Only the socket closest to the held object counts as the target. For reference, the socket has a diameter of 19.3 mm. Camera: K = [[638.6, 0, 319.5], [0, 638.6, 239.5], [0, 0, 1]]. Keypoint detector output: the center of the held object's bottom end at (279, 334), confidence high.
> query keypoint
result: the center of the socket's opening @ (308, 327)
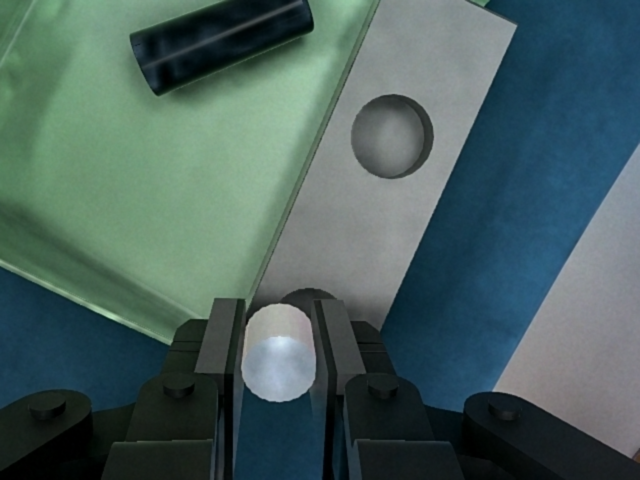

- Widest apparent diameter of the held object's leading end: 69 px
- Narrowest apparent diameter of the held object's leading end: 62 px
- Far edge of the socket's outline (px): (312, 366)
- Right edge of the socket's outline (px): (349, 323)
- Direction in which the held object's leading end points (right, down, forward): [-0.06, -0.31, 0.95]
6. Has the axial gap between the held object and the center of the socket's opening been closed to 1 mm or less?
No
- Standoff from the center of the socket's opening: 5.6 mm
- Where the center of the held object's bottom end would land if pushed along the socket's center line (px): (279, 327)
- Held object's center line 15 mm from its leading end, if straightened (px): (279, 355)
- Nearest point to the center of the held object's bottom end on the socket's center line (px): (310, 334)
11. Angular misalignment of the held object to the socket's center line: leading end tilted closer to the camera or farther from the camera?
Closer
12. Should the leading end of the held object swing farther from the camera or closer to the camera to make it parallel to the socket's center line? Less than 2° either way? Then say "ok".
Farther
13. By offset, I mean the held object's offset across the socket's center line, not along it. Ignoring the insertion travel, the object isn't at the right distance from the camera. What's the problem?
It's too close to the camera.
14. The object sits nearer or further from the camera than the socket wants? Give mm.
Nearer, 0.7 mm.
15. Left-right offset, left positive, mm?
7.0 mm
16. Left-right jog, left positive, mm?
-7.0 mm
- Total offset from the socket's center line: 7.1 mm
